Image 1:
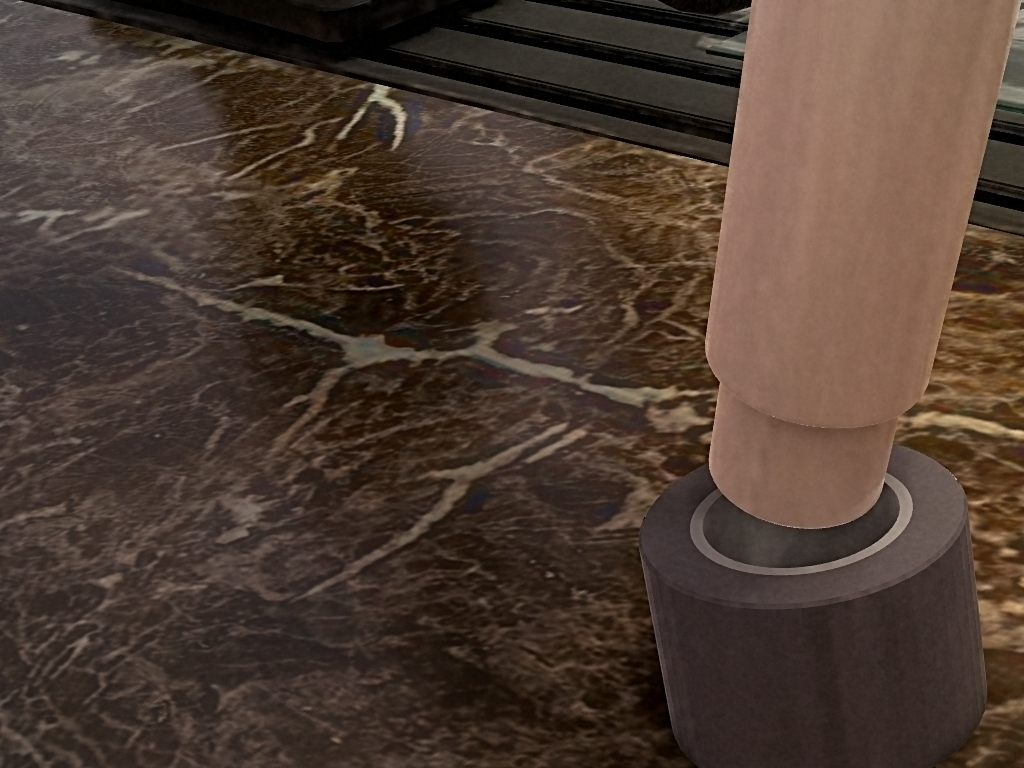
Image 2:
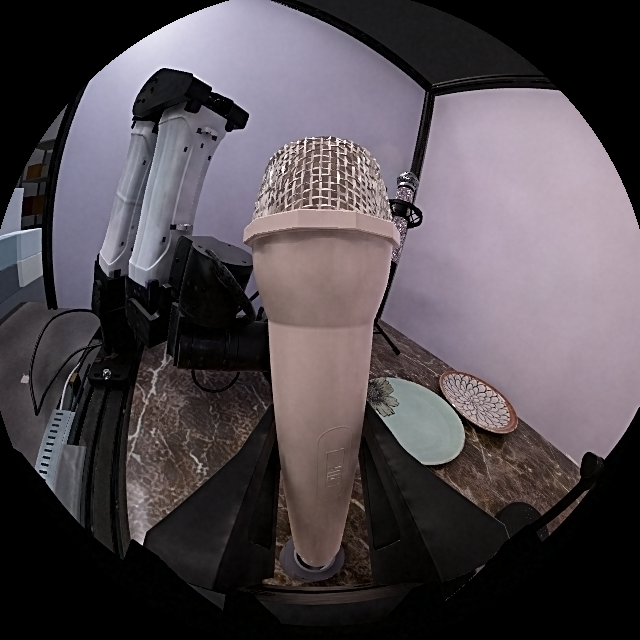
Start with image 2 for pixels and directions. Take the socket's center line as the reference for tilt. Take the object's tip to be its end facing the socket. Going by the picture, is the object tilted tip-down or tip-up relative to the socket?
tip-down
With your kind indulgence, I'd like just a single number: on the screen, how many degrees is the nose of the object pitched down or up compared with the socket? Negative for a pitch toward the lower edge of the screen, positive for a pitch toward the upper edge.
-12°
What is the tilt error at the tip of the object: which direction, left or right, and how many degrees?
Right, 12°
